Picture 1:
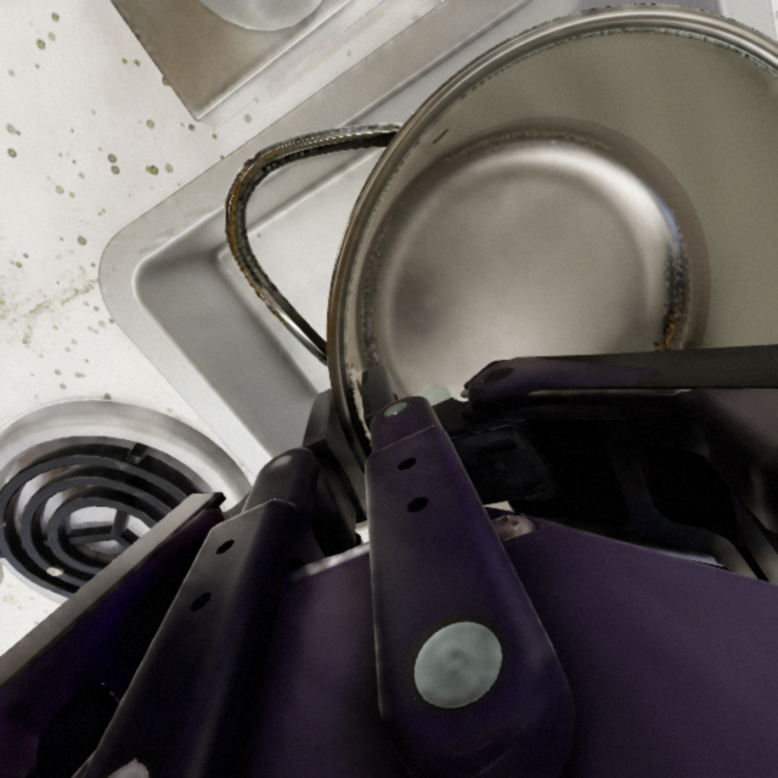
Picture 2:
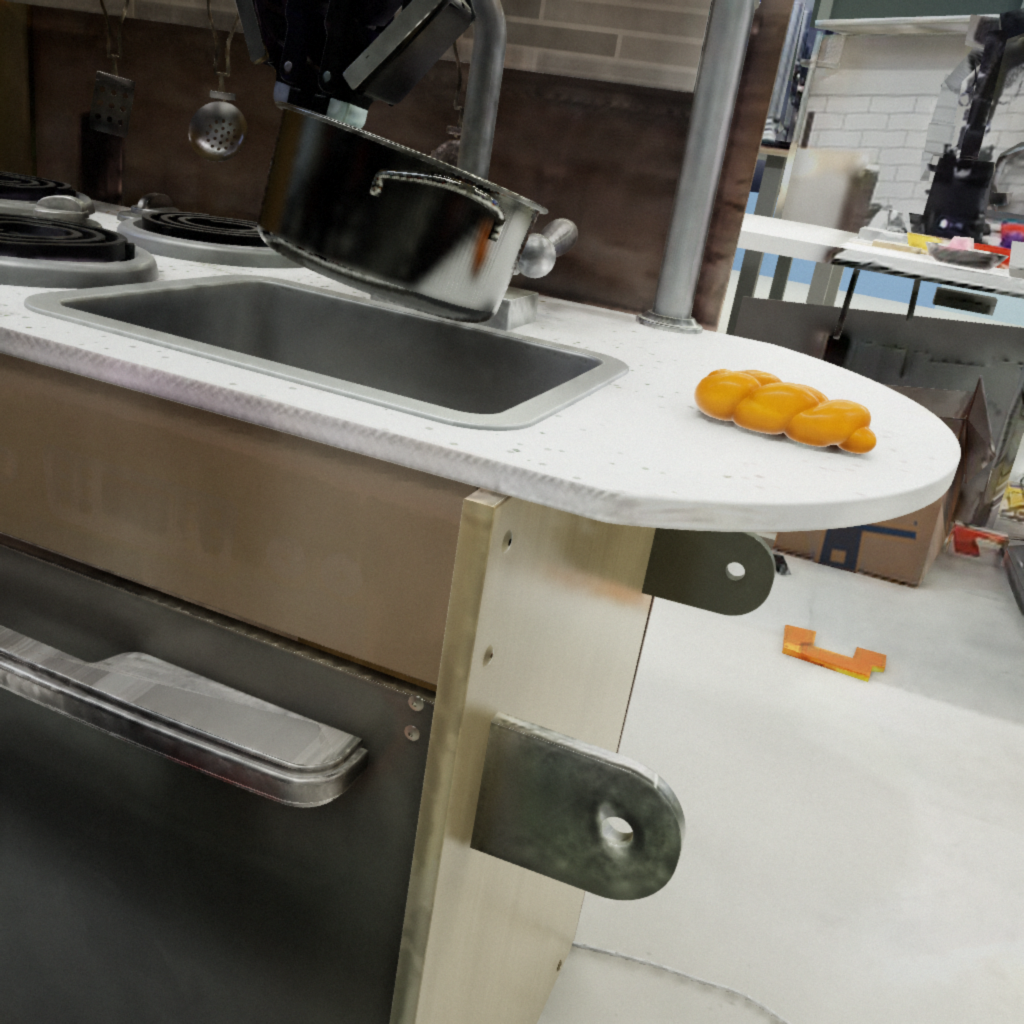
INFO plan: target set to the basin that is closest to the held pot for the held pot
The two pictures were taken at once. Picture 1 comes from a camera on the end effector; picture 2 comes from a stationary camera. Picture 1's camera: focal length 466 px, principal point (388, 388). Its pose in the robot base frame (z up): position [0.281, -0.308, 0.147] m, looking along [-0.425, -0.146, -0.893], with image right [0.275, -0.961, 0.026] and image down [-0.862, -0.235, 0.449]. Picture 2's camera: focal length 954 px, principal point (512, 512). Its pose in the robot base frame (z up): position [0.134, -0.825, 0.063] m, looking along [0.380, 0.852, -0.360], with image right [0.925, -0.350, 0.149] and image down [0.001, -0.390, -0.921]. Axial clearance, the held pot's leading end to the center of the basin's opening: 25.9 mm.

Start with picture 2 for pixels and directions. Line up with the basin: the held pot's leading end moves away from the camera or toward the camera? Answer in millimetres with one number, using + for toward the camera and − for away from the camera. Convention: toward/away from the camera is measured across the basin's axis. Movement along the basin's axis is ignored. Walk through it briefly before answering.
Picture 2: leading end at (374, 285), basin at (348, 332)
Picture 1: leading end at (519, 314), basin at (468, 306)
Let g be the gap along the axis, d the offset away from picture 2's camera, and s the offset to the right in picture 2
s ≈ 10.5 mm
In picture 2 it looks 23.5 mm out along the axis: 0.98 g + 0.21 d = 23.5
In picture 1 it looks 12.1 mm out along the axis: 0.34 g - 0.84 d - 0.42 s = 12.1
Solving: g = 25.9 mm, d = -9.2 mm
Answer: -9.2
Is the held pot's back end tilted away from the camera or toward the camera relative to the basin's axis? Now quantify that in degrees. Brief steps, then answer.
If it were straight, the held pot would be seen about 81° from end-on
It's seen about 85° from end-on
Its back end leans 85 - 81 = 4° away from the camera, so its leading end points toward the camera
Answer: 4° away
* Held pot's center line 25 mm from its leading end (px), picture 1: (548, 321)
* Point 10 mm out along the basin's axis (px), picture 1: (473, 313)
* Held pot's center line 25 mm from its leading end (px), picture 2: (391, 234)
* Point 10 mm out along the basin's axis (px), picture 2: (350, 312)
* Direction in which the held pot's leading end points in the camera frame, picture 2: [-0.35, 0.90, 0.26]
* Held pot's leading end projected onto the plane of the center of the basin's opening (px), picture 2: (369, 338)
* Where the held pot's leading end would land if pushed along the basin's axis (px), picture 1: (501, 294)
